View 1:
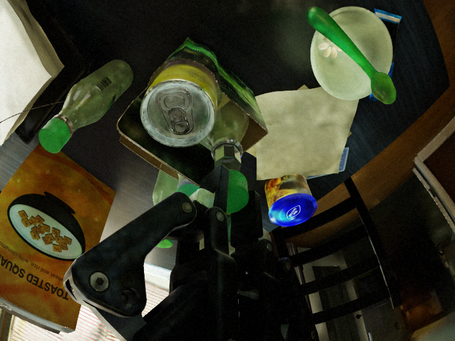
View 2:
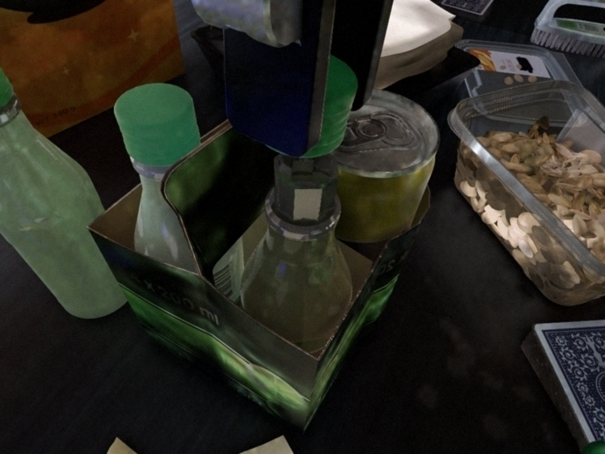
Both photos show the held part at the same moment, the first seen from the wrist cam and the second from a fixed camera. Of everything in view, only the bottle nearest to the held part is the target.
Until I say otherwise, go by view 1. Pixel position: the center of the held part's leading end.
[228, 183]

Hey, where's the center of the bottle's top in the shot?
[227, 166]

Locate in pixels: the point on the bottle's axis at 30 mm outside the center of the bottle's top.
[229, 197]

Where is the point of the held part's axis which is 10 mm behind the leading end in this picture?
[229, 192]

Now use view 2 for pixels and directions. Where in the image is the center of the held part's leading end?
[295, 130]

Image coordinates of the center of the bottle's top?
[306, 166]

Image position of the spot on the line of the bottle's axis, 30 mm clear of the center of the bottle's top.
[313, 74]

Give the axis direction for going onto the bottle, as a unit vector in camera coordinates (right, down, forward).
[-0.05, 0.63, 0.77]

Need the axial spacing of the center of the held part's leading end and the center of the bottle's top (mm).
13.5

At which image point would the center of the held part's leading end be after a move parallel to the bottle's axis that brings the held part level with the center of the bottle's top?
[294, 167]

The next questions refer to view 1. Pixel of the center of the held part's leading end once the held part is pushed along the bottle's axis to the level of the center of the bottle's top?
[227, 170]

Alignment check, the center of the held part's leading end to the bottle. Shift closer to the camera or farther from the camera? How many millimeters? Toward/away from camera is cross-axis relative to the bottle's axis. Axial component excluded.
3.7 mm closer

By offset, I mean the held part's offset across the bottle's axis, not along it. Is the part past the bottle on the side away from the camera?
Yes

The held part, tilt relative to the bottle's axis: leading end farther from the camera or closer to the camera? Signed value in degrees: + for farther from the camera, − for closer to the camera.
8

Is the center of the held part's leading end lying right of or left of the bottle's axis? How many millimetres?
0.2 mm left

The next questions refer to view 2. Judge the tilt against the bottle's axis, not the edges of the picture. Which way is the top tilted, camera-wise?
Away from the camera.

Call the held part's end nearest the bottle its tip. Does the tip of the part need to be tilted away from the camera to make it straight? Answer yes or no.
yes

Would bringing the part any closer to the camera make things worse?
Yes

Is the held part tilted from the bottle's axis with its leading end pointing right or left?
left

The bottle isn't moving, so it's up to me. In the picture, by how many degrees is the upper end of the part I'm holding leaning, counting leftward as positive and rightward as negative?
-7°
